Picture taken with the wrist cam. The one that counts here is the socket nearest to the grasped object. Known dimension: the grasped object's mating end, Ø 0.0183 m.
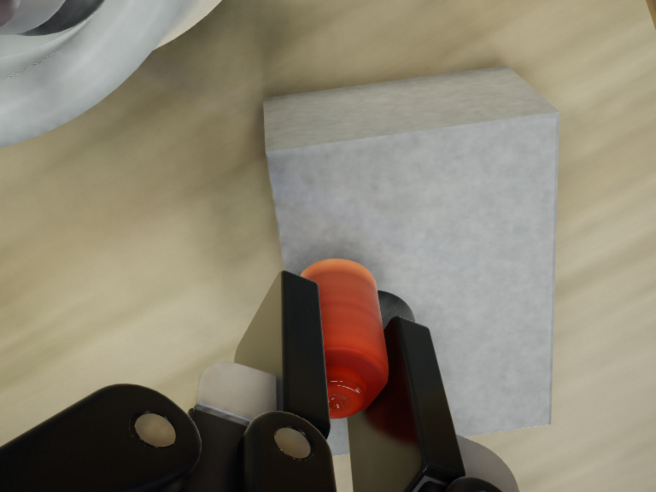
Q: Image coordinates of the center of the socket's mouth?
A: (369, 330)
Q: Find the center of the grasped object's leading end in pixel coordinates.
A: (336, 287)
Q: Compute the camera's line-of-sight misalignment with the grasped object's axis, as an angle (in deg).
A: 44°
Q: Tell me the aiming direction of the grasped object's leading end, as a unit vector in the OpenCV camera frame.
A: [0.02, -0.65, 0.76]
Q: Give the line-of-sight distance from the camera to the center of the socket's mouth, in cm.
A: 16.3 cm
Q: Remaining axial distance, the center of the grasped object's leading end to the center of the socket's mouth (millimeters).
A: 2.2 mm
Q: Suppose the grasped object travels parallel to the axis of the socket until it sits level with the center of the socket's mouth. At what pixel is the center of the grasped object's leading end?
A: (335, 281)
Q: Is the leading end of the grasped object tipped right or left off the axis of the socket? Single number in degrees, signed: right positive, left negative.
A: 8
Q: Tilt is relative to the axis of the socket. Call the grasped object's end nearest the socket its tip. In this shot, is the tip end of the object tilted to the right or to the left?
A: It's tilted to the right.
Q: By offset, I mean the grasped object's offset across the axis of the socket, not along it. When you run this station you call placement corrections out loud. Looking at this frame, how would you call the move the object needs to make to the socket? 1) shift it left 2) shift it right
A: 2
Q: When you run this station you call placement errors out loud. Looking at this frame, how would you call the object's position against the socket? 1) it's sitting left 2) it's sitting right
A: 1
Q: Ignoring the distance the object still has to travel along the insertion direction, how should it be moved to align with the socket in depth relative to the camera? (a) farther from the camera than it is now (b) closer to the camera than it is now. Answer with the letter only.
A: a
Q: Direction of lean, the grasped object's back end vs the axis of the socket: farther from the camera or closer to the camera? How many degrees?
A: farther, 12°
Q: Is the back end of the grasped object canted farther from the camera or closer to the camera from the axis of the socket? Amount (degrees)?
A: farther, 12°
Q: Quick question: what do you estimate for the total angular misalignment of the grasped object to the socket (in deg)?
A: 15°
